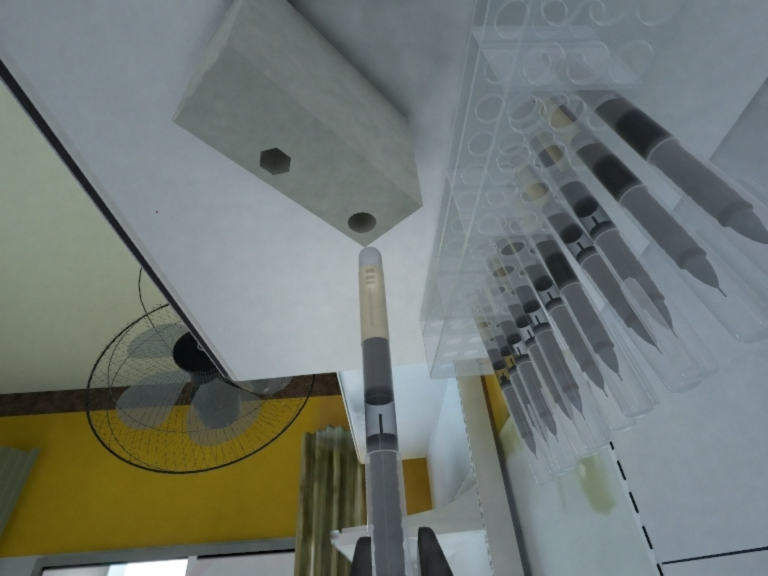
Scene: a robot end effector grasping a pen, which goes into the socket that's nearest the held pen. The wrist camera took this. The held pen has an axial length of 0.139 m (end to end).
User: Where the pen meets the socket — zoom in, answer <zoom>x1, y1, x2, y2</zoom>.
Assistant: <zoom>280, 200, 440, 360</zoom>
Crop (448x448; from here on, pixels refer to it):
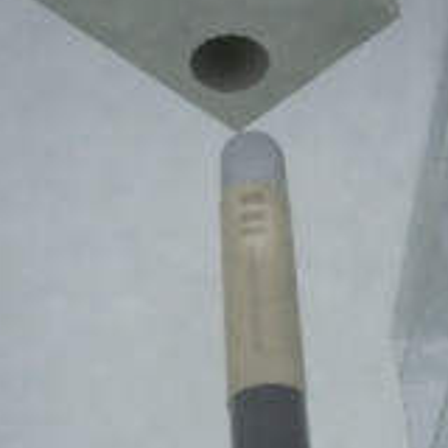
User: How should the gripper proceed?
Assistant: Move the pen 2.5 mm left and 8.1 mm toward the camera. Then guide it straight in.
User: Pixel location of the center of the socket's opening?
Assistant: [230, 64]
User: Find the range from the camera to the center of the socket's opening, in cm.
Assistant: 17.2 cm
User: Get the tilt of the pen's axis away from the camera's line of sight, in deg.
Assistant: 48
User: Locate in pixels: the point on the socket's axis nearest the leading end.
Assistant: [231, 108]
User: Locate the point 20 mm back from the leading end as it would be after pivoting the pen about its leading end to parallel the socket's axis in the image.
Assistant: [256, 254]
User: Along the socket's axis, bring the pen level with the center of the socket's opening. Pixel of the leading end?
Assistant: [248, 102]
